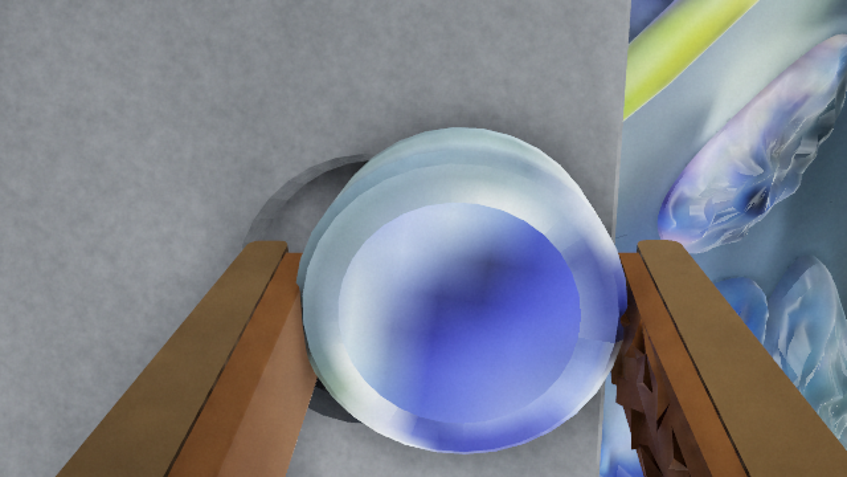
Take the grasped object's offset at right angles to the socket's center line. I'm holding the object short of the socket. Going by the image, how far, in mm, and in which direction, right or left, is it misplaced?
11.3 mm, right
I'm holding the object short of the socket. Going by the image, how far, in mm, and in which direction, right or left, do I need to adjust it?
11.3 mm, left
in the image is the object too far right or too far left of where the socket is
too far right
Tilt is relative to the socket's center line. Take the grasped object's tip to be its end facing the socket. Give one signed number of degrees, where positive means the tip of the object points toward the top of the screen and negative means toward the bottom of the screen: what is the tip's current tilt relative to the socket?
17
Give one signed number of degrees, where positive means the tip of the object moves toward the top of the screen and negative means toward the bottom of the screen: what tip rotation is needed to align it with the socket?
-17
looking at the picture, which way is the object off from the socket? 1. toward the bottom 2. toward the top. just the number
2
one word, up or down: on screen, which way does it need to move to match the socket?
down
